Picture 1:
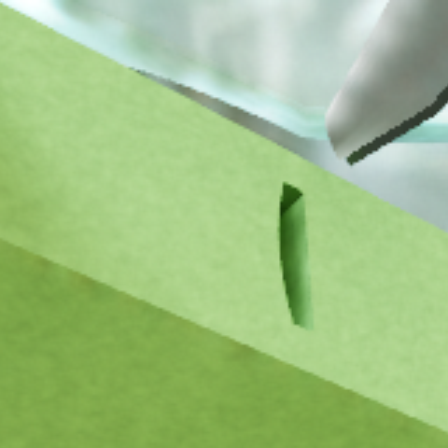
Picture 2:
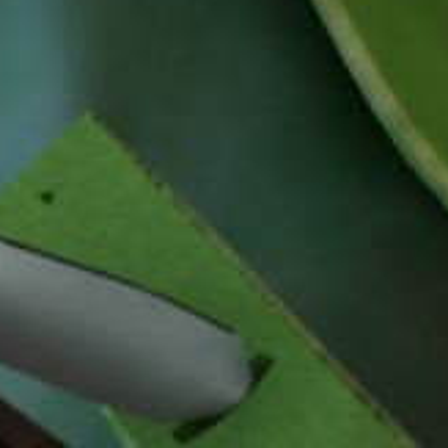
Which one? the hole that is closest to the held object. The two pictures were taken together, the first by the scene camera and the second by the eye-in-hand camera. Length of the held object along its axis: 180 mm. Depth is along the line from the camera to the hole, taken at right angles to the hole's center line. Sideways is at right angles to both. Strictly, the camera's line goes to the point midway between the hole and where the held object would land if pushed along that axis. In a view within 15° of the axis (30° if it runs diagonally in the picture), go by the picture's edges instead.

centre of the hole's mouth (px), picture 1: [294, 253]
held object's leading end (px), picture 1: [335, 137]
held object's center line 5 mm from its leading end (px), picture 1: [378, 88]
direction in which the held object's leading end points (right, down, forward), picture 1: [-0.60, 0.55, 0.58]
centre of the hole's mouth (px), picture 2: [224, 400]
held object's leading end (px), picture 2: [234, 396]
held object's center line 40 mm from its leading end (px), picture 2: [54, 316]
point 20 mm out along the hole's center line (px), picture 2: [166, 353]
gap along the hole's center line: 13.5 mm
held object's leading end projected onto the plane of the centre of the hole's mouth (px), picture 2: [272, 427]
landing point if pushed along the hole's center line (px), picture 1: [233, 244]
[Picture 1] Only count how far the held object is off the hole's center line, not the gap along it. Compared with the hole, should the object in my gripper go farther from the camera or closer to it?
It should go farther from the camera.
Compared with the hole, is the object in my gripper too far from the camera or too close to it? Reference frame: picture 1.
It's too close to the camera.
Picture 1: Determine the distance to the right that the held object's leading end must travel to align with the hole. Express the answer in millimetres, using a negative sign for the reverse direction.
+4.0
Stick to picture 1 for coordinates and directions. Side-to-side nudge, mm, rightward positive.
4.0 mm
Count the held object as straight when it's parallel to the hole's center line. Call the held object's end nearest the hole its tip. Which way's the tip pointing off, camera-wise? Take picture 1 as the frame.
Toward the camera.
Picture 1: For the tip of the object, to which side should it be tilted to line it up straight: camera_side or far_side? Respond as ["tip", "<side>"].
["tip", "far_side"]
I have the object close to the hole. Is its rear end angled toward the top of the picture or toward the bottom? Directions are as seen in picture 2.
Bottom
